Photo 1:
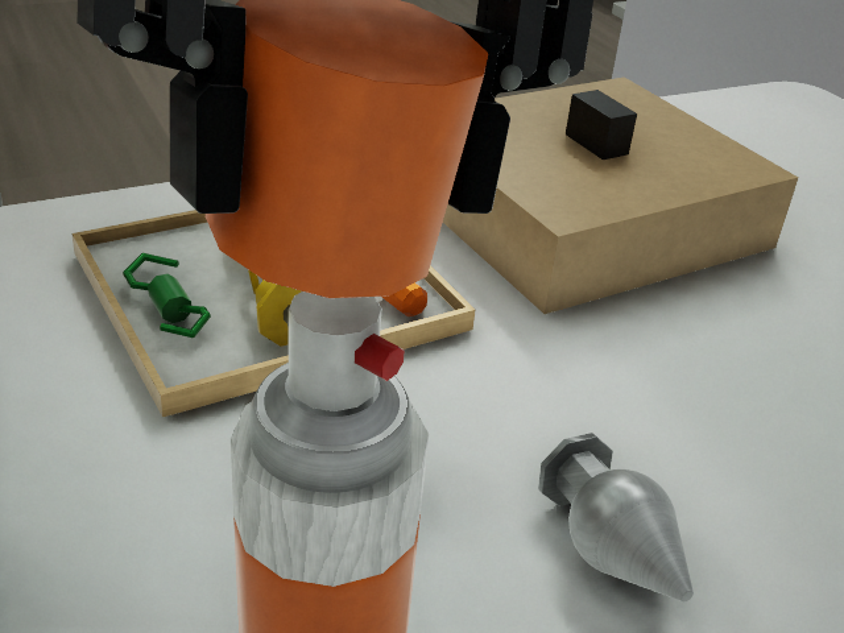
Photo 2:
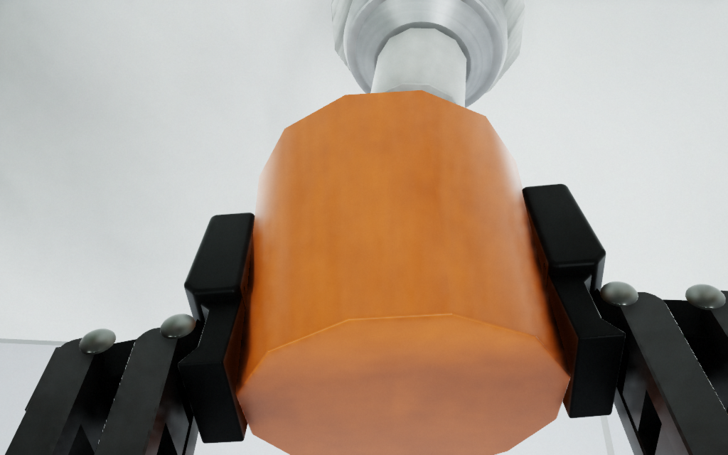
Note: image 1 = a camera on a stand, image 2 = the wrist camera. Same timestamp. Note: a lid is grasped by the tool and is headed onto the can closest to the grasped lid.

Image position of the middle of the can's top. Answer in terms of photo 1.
(335, 307)

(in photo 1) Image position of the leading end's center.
(322, 233)

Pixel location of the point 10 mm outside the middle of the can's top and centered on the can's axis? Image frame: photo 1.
(336, 265)

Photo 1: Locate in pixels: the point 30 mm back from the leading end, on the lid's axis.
(353, 84)

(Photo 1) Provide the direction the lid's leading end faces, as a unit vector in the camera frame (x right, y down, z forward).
[-0.23, 0.80, 0.55]

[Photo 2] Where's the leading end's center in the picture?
(387, 191)

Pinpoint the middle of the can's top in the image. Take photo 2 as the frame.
(415, 124)

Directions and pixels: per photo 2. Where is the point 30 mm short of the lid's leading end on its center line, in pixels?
(398, 343)

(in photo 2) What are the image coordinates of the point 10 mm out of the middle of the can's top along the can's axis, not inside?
(410, 159)

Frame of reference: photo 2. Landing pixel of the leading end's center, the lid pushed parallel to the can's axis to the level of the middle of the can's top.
(397, 126)

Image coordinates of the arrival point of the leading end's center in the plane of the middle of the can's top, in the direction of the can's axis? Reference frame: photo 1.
(320, 312)

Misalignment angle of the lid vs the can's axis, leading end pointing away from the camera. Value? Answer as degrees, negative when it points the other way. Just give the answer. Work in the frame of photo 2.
-2

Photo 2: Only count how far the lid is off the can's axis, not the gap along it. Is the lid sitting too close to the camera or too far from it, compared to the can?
Too far
